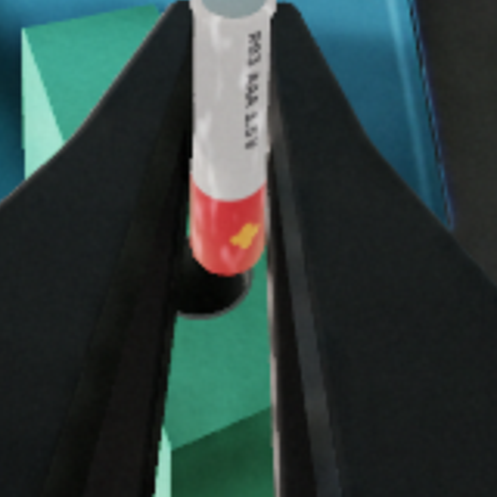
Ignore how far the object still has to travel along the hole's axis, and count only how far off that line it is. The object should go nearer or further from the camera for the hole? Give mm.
Further, 10 mm.

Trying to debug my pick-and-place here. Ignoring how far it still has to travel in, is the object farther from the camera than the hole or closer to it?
Closer

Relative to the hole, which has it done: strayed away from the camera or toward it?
toward

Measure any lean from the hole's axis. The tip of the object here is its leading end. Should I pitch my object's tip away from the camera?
No.

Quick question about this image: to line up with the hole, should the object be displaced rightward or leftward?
It should be displaced leftward.

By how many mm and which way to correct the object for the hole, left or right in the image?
4 mm left
